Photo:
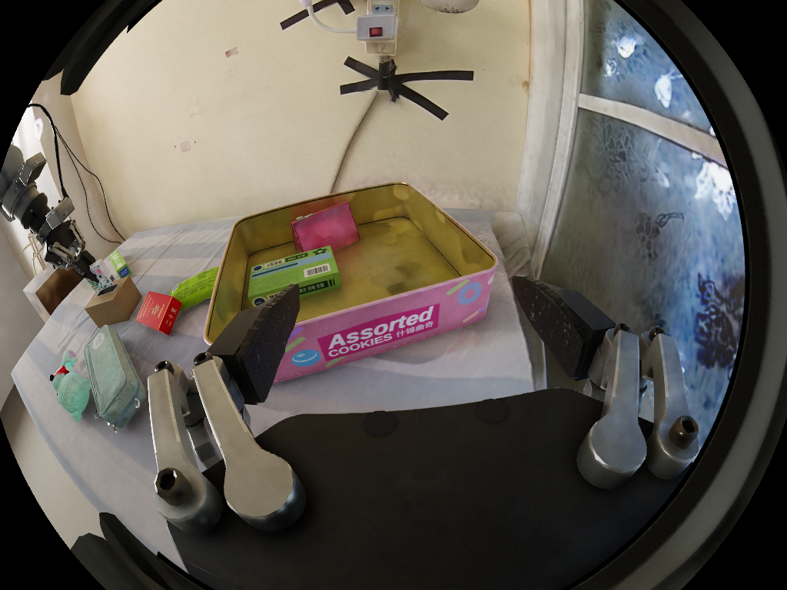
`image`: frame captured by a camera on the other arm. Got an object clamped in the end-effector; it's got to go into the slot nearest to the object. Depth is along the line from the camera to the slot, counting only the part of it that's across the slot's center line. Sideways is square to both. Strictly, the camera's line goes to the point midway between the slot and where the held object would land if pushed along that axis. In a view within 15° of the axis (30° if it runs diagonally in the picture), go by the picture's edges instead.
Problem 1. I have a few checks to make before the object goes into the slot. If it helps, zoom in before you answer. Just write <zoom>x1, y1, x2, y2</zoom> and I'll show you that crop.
<zoom>60, 240, 160, 340</zoom>
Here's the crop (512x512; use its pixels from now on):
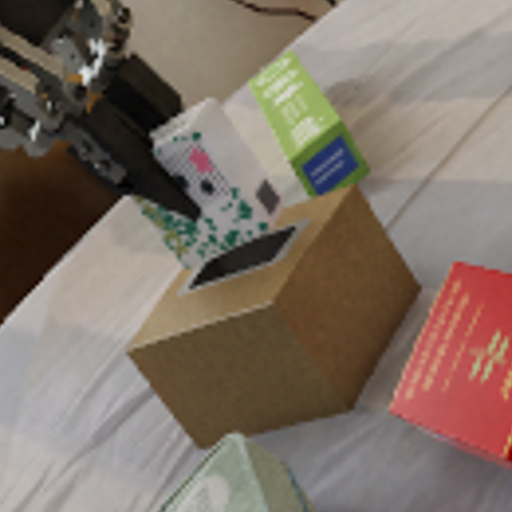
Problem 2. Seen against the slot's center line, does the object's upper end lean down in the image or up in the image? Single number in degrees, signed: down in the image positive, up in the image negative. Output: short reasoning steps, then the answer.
Leading end at (236, 237)
50 mm back along its center line: (160, 134)
If it were straight, that would be at (168, 125)
The difference has a component of 11.2 px down in the image
At about 2.68 px/mm, that's 11.2 / 2.68 = 4.2 mm
Its upper end leans asin(4.2 / 50) = 5° that way, so its leading end points up in the image
So: 5
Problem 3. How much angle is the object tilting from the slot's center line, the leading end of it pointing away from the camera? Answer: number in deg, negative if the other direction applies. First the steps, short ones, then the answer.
If it were straight, the object would be seen about 74° from end-on
It's seen about 72° from end-on
Its upper end leans 74 - 72 = 2° towards the camera, so its leading end points away from the camera
So: 2
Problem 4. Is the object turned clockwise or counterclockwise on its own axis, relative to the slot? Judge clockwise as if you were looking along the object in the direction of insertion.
Counterclockwise
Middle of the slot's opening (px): (241, 257)
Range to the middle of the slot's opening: 61.4 cm
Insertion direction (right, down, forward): [0.06, 0.75, 0.66]
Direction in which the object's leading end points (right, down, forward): [0.06, 0.68, 0.73]
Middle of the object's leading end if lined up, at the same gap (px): (229, 240)
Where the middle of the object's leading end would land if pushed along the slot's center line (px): (247, 254)
